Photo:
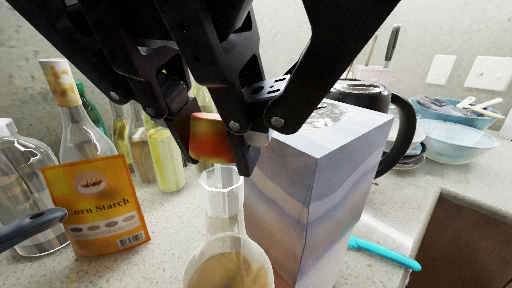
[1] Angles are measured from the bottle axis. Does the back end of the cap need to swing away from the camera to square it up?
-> No

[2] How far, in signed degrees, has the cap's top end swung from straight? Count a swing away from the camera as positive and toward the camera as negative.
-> +13.8°

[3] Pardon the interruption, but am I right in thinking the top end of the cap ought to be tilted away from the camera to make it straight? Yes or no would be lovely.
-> No

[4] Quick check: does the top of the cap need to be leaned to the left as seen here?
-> Yes.

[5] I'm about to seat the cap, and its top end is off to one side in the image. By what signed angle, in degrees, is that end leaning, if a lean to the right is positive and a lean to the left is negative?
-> 9.1°

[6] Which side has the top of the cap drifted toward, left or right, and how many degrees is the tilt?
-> Right, 9.1°

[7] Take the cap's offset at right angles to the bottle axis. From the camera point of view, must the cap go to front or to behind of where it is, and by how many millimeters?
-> To front, 7.9 mm

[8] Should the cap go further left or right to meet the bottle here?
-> right

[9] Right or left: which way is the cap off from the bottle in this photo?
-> It's off to the left.
